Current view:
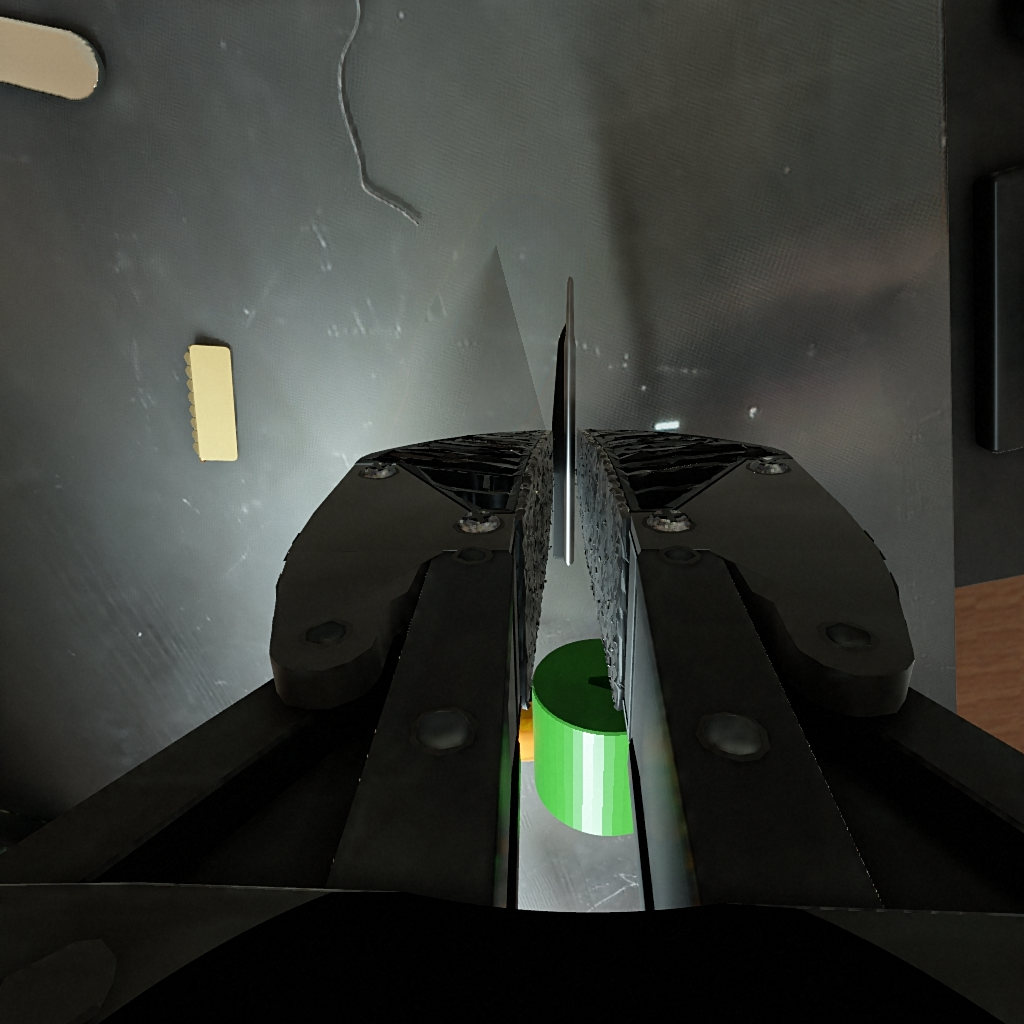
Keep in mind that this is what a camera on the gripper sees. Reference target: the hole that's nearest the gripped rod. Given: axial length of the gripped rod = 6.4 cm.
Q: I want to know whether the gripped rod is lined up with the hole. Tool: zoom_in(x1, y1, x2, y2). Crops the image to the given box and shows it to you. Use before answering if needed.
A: zoom_in(410, 410, 740, 740)
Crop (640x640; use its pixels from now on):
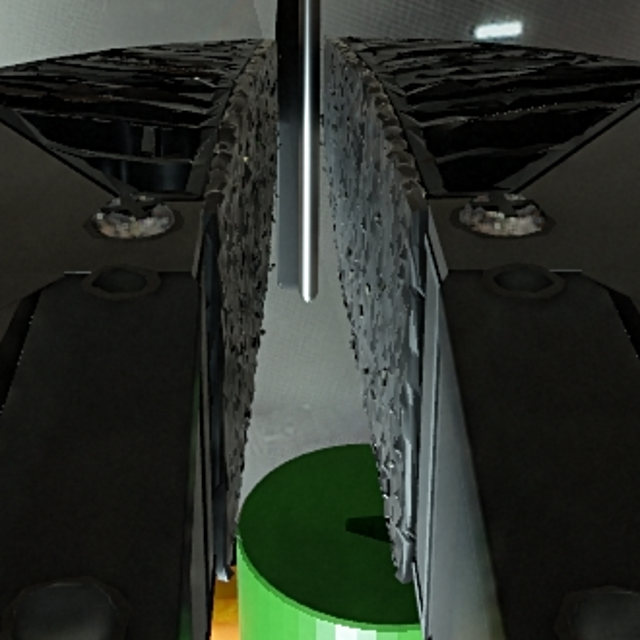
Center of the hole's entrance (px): (378, 525)
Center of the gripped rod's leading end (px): (298, 297)
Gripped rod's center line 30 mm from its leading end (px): (299, 64)
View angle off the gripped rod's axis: 60°
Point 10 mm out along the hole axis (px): (380, 458)
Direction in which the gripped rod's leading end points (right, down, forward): [0.03, 0.90, 0.44]
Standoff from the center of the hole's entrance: 28.1 mm
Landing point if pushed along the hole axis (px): (299, 486)

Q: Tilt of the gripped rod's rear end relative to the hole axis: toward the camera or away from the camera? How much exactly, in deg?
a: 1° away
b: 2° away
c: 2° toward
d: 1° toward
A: c

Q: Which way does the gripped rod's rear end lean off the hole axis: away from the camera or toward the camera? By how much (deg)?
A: Toward, 2°

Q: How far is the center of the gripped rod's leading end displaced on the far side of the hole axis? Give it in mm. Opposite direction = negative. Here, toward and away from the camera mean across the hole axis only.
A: 7.2

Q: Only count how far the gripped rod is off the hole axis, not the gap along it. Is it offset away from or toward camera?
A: Away

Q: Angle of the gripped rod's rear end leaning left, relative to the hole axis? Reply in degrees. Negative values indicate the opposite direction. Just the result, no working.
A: -1
